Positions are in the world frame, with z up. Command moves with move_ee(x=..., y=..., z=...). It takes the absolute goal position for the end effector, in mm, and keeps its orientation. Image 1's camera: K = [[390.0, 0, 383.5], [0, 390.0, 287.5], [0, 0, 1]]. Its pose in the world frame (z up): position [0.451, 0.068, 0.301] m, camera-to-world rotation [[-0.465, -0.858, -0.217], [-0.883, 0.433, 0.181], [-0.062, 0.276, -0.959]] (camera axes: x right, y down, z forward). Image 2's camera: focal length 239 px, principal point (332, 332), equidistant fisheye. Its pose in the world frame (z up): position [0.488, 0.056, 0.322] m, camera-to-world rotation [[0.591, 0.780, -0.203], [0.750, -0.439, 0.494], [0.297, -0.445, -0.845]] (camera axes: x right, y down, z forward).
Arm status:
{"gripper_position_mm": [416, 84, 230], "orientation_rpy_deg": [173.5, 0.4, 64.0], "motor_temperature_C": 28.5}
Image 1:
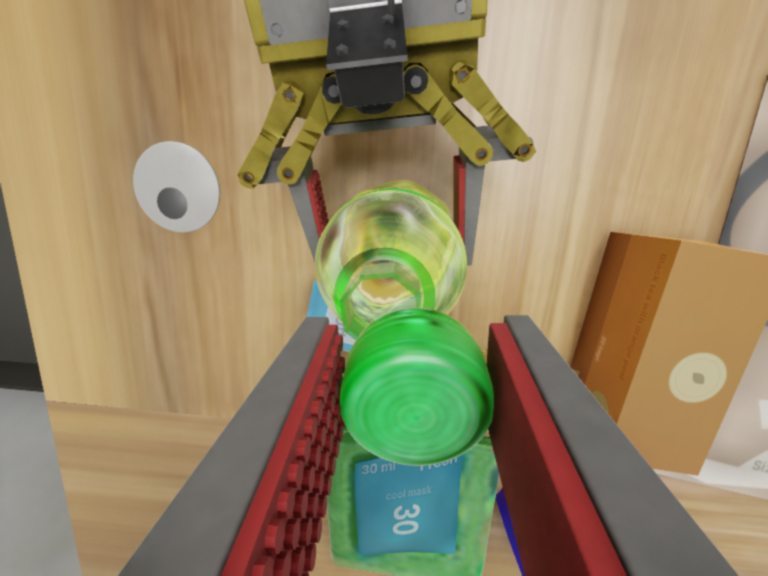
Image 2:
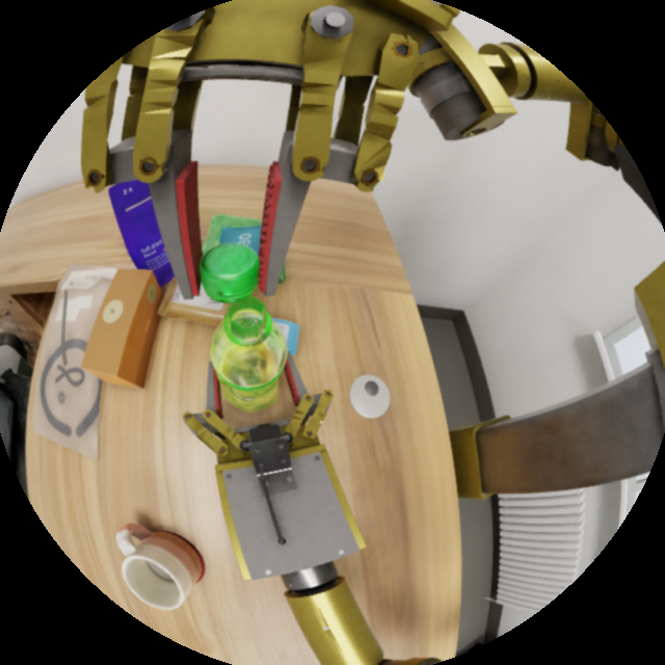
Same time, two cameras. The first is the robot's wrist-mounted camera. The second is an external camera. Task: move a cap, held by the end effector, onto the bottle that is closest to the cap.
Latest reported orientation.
[173.5, 0.4, 64.0]
